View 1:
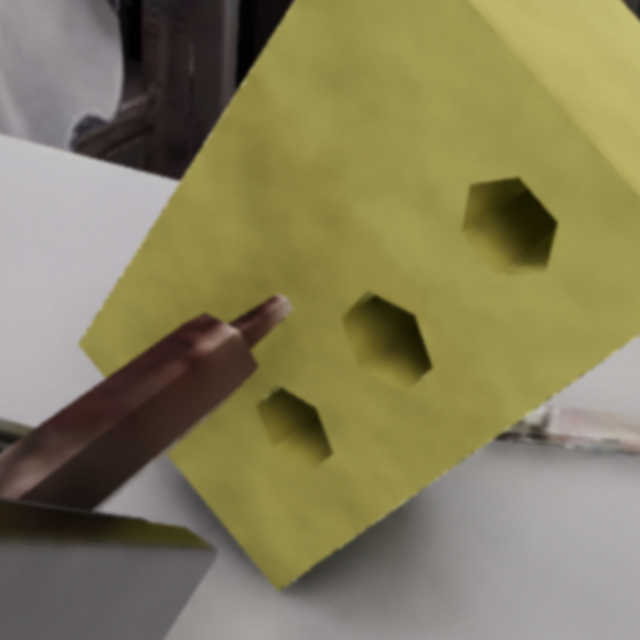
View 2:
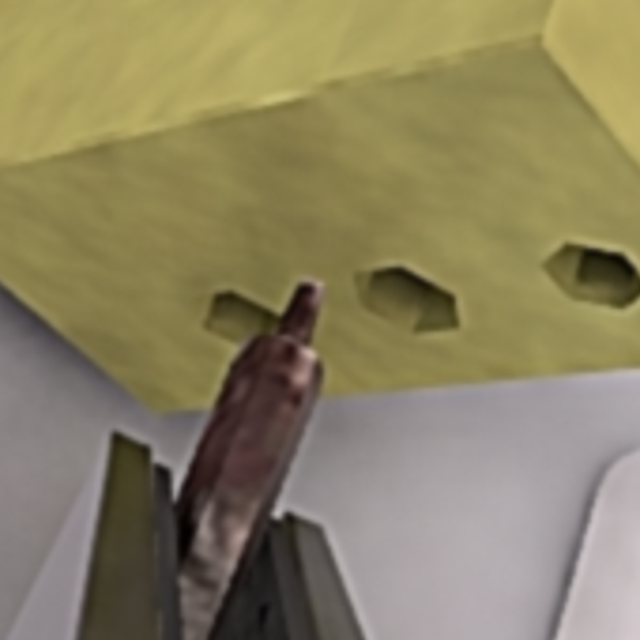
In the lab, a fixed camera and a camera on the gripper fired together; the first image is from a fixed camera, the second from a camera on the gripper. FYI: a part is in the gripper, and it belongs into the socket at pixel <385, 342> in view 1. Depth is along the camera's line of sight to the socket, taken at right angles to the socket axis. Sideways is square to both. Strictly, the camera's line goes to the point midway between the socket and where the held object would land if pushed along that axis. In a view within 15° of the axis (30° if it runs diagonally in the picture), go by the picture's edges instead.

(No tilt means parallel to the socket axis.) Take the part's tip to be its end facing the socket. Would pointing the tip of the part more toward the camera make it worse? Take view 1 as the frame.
Yes
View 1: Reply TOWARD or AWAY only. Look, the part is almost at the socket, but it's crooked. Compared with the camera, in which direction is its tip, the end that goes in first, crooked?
TOWARD
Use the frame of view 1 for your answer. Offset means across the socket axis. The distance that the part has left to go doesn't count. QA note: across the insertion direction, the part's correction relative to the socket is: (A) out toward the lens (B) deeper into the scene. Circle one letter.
A
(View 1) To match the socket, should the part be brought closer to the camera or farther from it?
Closer
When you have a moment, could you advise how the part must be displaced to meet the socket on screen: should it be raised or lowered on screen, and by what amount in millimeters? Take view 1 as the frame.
Lowered, 9 mm
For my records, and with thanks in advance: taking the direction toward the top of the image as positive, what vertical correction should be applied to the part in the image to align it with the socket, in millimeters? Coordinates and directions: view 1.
-9 mm
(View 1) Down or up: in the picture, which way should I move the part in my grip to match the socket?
down
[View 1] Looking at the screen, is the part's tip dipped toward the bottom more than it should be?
No
